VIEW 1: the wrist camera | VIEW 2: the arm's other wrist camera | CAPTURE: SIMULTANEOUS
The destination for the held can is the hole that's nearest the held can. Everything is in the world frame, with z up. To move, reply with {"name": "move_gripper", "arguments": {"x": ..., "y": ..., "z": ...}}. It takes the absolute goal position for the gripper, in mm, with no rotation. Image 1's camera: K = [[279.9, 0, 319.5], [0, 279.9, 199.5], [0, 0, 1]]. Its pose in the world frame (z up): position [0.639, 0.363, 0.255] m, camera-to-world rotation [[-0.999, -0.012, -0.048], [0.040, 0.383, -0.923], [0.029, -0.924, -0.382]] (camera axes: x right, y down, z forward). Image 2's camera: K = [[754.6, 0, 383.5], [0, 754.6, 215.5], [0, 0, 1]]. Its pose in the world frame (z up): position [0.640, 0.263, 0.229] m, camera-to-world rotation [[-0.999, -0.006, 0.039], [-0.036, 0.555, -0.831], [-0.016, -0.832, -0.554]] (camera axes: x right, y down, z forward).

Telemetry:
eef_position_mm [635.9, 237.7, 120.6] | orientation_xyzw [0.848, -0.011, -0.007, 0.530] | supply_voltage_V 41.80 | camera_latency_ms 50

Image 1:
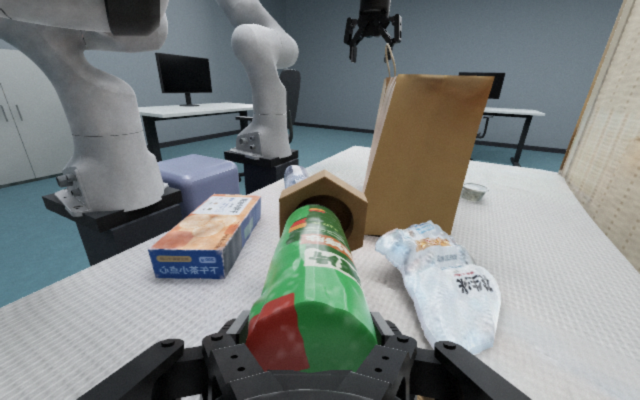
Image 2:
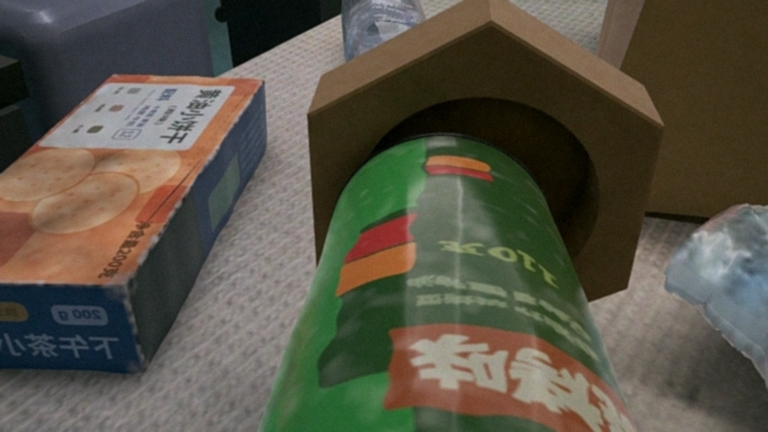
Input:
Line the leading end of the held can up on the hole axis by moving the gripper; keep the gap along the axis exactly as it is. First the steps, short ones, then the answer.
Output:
Now at [635.9, 237.7, 120.6]
Move by [-10.7, 0.4, 7.1]
x: 635.9 - 10.7 = 625.2
y: 237.7 + 0.4 = 238.1
z: 120.6 + 7.1 = 127.7
Answer: {"name": "move_gripper", "arguments": {"x": 625.2, "y": 238.1, "z": 127.7}}
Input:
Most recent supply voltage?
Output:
41.80 V
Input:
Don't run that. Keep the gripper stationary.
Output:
{"name": "move_gripper", "arguments": {"x": 635.9, "y": 237.7, "z": 120.6}}
